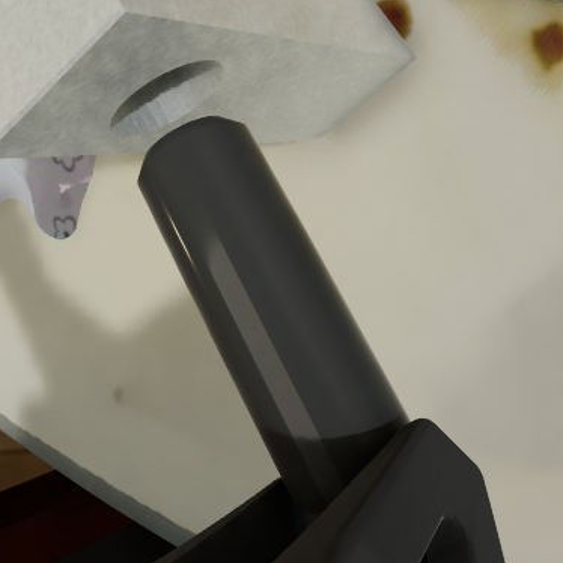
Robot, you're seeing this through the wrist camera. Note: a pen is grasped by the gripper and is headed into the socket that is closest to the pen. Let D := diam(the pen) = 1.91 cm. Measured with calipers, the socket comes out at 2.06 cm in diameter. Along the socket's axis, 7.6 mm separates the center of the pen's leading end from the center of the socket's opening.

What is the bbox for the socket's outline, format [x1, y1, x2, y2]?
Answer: [110, 60, 224, 136]

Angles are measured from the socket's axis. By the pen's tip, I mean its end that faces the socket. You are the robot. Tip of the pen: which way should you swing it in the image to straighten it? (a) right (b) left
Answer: b

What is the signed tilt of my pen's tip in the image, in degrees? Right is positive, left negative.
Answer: 2°

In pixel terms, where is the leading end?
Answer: [185, 141]

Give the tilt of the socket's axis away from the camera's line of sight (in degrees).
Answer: 69

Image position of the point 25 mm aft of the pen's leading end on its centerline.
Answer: [259, 282]

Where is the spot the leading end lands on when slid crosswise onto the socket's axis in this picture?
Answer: [190, 139]

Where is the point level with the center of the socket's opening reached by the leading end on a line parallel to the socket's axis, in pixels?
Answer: [162, 102]

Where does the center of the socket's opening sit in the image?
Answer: [167, 100]

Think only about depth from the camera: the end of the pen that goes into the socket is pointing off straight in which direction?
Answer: Away from the camera

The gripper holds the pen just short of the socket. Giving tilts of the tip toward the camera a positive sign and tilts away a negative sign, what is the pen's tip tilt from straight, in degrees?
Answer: -3°
